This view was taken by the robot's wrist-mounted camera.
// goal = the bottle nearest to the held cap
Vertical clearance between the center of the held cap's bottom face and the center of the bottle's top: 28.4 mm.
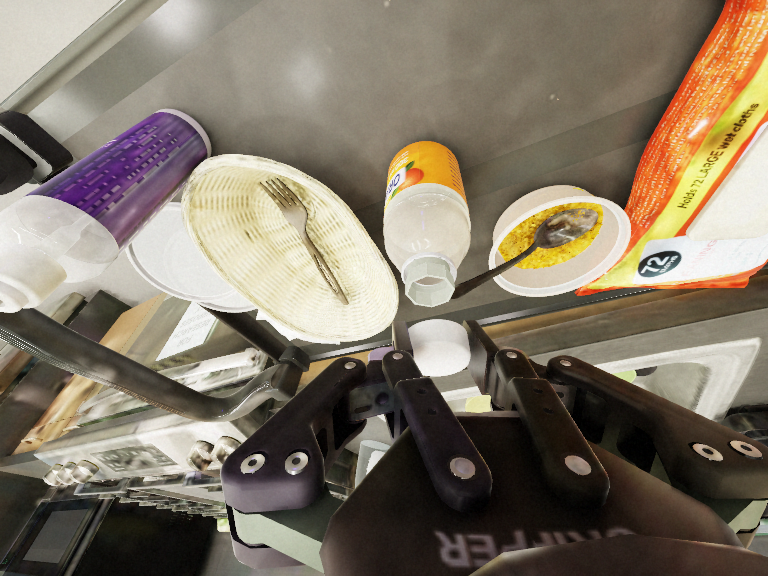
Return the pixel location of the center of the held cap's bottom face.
[435, 338]
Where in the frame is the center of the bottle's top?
[429, 292]
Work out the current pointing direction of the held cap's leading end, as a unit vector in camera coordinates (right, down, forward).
[0.04, -0.73, 0.68]
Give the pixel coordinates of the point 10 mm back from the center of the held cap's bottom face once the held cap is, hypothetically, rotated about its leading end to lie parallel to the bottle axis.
[436, 354]
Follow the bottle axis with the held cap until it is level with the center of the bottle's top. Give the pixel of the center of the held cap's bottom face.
[431, 298]
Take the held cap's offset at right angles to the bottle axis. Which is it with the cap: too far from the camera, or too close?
Too far from the camera, 5.6 mm.
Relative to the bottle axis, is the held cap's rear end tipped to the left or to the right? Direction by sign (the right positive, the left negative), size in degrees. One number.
0
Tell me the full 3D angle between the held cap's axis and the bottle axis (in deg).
0
